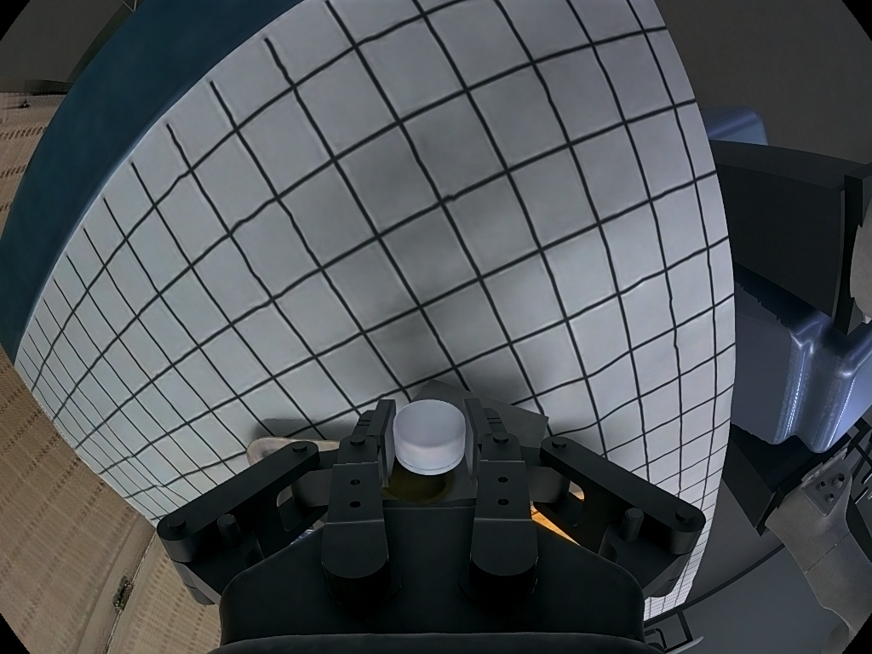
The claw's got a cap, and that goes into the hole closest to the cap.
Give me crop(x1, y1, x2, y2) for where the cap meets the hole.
crop(340, 380, 500, 540)
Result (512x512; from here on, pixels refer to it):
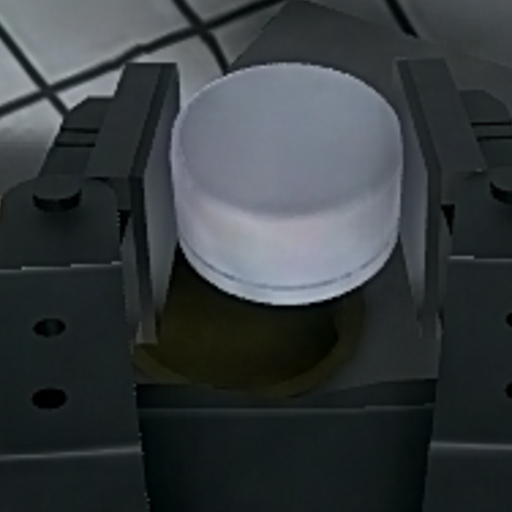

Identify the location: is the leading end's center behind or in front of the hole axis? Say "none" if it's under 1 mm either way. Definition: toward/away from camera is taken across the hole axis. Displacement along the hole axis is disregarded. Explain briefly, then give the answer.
Leading end at (287, 220), hole at (234, 297)
Gap along the axis ≈ 15.6 mm
Pushed straight in, it lands at (278, 291)
Its miss has a component of 11.0 px away from the viewer
Scale that way ≈ 5.12 px/mm
Offset = 11.0 / 5.12 = 2.1 mm
Answer: behind

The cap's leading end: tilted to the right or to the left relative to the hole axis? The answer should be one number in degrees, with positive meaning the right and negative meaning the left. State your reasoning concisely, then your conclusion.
Leading end at (287, 220)
10 mm back along its center line: (286, 169)
If it were straight, that would be at (295, 168)
The difference has a component of 8.0 px to the left
At about 7.58 px/mm, that's 8.0 / 7.58 = 1.1 mm
Its rear end leans asin(1.1 / 10) = 6° that way, so its leading end points to the right
Answer: 6

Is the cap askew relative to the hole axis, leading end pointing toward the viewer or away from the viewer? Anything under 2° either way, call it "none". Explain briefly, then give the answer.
If it were straight, the cap would be seen about 44° from end-on
It's seen about 43° from end-on
Its rear end leans 44 - 43 = 1° toward the viewer, so its leading end points away from the viewer
Answer: none
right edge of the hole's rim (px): (347, 310)
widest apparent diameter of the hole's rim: 227 px
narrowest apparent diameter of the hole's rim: 169 px
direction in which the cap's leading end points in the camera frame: [0.00, 0.89, 0.46]
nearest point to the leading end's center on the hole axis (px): (241, 226)
